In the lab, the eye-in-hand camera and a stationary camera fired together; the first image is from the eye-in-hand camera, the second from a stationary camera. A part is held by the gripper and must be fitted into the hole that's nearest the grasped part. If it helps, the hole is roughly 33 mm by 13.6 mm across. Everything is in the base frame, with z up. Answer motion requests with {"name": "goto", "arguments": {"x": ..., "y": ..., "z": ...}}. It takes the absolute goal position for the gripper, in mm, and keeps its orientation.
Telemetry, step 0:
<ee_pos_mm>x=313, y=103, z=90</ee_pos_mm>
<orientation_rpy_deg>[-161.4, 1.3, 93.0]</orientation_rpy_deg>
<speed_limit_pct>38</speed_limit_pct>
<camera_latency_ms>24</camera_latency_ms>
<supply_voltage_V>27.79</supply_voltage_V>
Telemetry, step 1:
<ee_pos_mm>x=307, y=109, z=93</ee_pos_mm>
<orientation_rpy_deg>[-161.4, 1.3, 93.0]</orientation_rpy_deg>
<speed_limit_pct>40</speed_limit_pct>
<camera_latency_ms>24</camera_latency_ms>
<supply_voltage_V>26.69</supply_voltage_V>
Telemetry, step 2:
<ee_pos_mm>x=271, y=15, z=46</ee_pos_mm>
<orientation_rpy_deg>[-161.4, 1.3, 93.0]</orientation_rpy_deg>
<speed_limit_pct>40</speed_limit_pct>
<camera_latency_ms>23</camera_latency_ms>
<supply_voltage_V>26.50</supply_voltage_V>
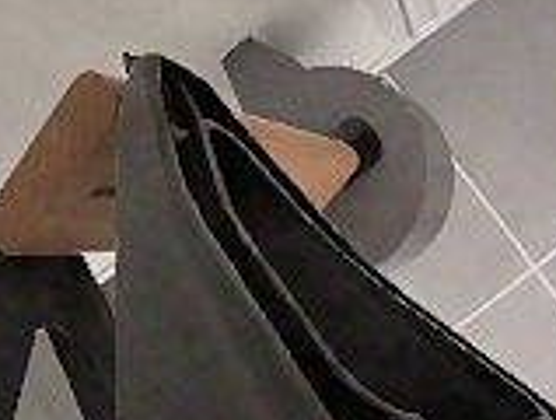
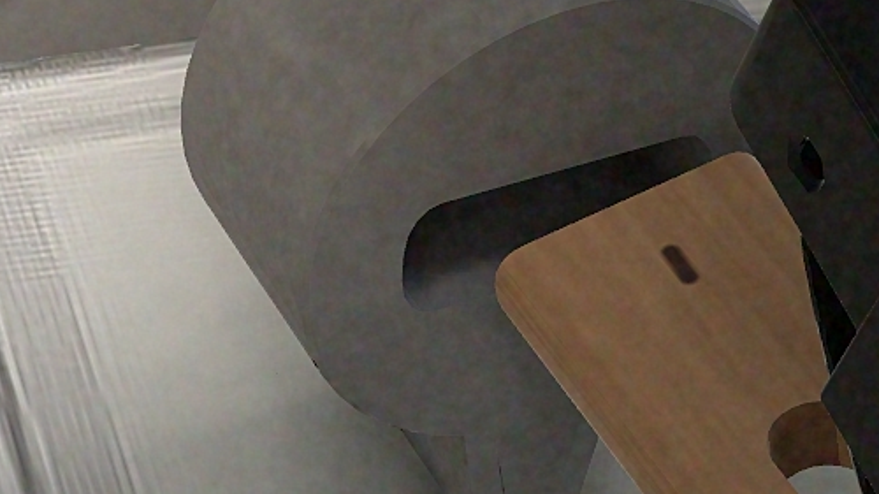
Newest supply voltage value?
26.50 V
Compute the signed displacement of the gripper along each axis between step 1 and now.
x=-36, y=-94, z=-47
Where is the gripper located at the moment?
x=271, y=15, z=46
